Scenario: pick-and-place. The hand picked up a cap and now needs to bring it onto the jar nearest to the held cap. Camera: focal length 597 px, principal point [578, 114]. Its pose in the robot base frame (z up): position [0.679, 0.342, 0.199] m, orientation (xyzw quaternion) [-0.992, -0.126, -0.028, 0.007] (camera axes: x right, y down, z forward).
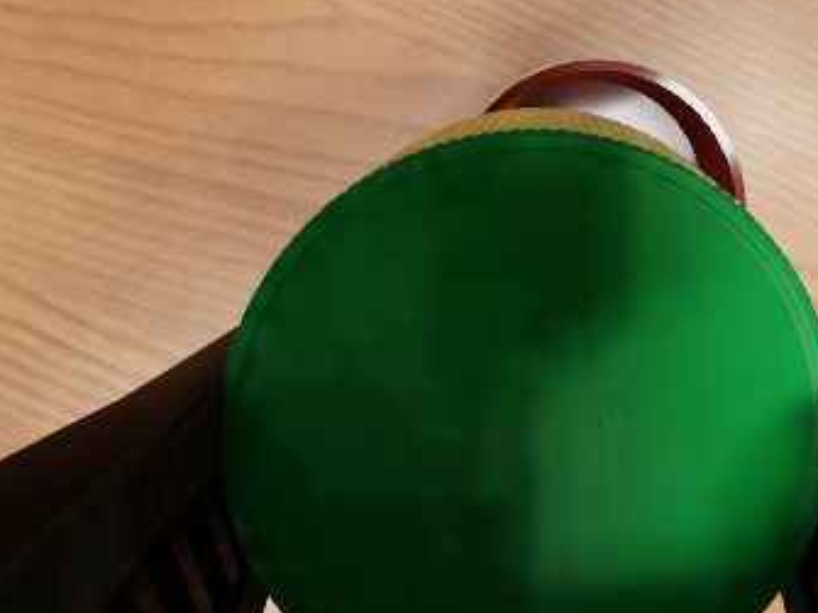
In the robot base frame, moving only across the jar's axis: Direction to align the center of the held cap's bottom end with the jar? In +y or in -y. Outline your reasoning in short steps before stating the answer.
Move right ≈ 11.3 mm, along [0.97, 0.25, 0.00]
Move down in the image ≈ -14.4 mm, along [0.25, -0.97, 0.00]
y: 11.3 × 0.25 + -14.4 × -0.97 = 16.8 mm
Answer: +y

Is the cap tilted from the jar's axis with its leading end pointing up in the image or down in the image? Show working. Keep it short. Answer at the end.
Leading end at [539, 337]
20 mm back along its center line: [536, 416]
If it were straight, that would be at [537, 401]
The difference has a component of 14.8 px down in the image
At about 8.86 px/mm, that's 14.8 / 8.86 = 1.7 mm
Its back end leans asin(1.7 / 20) = 5° that way, so its leading end points up in the image
Answer: up

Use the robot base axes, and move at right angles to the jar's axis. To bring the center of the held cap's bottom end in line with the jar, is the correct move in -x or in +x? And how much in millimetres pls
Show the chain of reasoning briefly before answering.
Move right ≈ 11.3 mm, along [0.97, 0.25, 0.00]
Move down in the image ≈ -14.4 mm, along [0.25, -0.97, 0.00]
x: 11.3 × 0.97 + -14.4 × 0.25 = 7.4 mm
Answer: +x, 7.4 mm

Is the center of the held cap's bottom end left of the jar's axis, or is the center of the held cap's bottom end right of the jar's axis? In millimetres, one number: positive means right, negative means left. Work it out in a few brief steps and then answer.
Leading end at [539, 337], jar at [598, 209]
Gap along the axis ≈ 27.8 mm
Pushed straight on, it lands at [540, 284]
Its miss has a component of 58.0 px left
Scale that way ≈ 5.16 px/mm
Offset = 58.0 / 5.16 = 11.2 mm
Answer: -11.2

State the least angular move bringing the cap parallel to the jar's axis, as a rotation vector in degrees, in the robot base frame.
[-5, -1, 0]

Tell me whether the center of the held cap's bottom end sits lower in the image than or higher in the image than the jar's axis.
lower

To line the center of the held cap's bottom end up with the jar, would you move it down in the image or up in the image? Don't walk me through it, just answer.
up

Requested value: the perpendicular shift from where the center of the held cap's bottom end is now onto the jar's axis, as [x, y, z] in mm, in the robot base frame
[7.3, 16.8, 0.0]

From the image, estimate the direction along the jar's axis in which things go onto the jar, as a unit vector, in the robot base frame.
[0.00, 0.00, -1.00]
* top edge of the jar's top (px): [598, 58]
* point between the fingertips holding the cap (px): [541, 317]
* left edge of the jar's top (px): [445, 210]
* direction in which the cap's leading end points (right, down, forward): [-0.05, -0.08, 1.00]
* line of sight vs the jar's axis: 10°
